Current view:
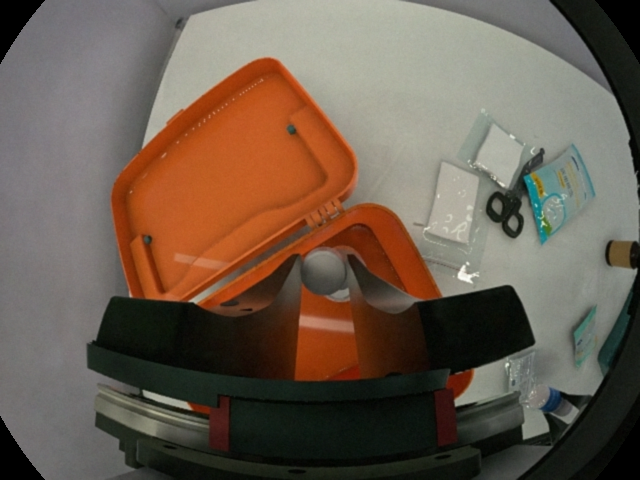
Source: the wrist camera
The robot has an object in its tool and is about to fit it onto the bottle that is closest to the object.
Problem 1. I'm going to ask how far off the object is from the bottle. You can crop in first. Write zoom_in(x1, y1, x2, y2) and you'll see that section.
zoom_in(260, 220, 370, 330)
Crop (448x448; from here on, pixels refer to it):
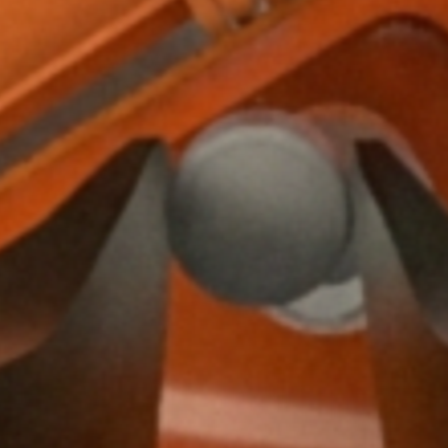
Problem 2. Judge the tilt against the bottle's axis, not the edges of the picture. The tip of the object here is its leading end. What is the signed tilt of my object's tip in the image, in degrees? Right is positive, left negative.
-3.6°
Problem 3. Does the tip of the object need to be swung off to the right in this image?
Yes.
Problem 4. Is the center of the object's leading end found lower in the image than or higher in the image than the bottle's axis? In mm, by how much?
Higher, 12.3 mm
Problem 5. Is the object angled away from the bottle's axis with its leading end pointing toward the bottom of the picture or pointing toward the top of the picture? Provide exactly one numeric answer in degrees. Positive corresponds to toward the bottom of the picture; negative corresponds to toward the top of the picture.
-2.1
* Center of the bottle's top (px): (323, 262)
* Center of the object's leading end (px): (261, 195)
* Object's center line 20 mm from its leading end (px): (257, 219)
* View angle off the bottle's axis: 11.6 degrees
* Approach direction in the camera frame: [0.11, -0.02, 0.99]
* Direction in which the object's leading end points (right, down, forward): [0.05, -0.06, 1.00]
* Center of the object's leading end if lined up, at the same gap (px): (321, 270)
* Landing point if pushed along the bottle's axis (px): (264, 190)
